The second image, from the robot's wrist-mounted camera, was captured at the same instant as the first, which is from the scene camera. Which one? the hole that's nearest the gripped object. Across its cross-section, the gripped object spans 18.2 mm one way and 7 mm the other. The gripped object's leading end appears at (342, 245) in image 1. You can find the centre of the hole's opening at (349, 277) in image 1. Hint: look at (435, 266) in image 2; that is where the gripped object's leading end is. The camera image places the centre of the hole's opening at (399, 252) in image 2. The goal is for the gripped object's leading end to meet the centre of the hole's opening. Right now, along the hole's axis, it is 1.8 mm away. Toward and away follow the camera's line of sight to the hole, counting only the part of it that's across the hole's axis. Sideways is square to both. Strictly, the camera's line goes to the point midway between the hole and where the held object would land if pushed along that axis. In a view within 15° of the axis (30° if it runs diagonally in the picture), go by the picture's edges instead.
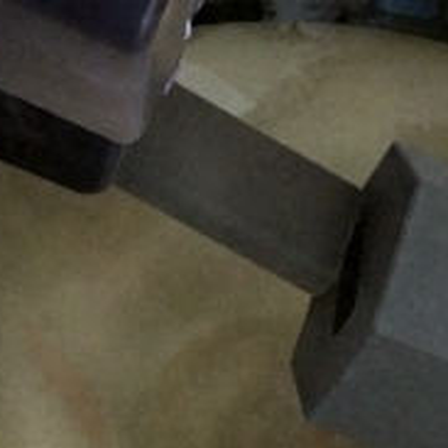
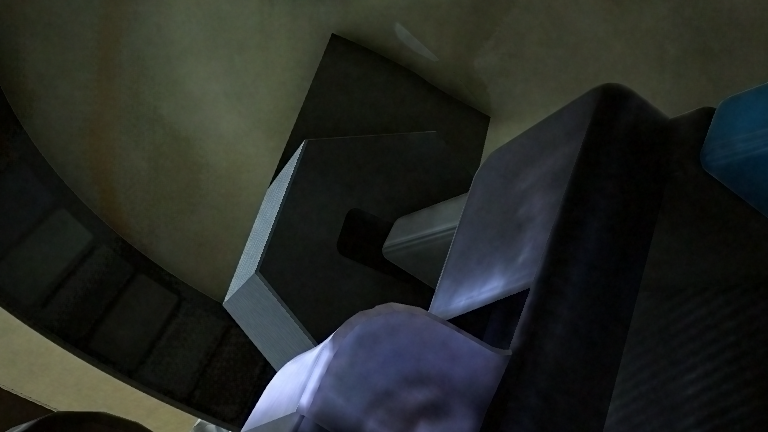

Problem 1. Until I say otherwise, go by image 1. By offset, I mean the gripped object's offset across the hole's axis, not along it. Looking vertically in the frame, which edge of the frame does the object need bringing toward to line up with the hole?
The bottom edge

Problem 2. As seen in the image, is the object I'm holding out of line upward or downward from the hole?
upward

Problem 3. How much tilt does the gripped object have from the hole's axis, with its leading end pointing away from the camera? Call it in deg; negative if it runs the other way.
1

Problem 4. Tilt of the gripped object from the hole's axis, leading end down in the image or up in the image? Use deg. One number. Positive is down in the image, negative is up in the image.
8

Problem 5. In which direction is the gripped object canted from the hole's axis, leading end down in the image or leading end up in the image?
Down

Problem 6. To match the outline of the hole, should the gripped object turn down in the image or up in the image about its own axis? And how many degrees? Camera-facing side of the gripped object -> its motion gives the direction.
Up, 7°

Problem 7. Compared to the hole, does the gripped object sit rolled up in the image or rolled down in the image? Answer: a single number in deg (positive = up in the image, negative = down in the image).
-7

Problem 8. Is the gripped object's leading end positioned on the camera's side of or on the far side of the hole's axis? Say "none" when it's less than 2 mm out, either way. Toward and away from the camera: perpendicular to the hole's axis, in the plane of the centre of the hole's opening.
Far side
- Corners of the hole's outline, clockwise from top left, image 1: (367, 214), (354, 309), (331, 342), (344, 248)
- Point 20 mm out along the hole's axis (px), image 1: (221, 227)
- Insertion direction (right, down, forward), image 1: [0.92, 0.35, 0.18]
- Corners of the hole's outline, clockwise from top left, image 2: (349, 204), (461, 253), (448, 300), (333, 252)
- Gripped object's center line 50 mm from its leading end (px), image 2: (682, 212)
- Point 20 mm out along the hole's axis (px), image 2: (459, 214)
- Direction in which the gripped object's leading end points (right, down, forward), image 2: [-0.40, 0.16, 0.90]
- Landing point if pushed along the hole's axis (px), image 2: (430, 268)
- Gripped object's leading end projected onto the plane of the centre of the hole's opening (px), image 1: (354, 249)

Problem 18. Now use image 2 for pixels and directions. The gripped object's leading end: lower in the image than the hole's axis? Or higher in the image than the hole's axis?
Lower

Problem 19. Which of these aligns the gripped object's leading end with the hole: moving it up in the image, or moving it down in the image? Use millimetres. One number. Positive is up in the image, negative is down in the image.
4

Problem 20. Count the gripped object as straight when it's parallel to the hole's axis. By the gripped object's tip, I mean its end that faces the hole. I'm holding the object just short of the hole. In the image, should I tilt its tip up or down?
Down
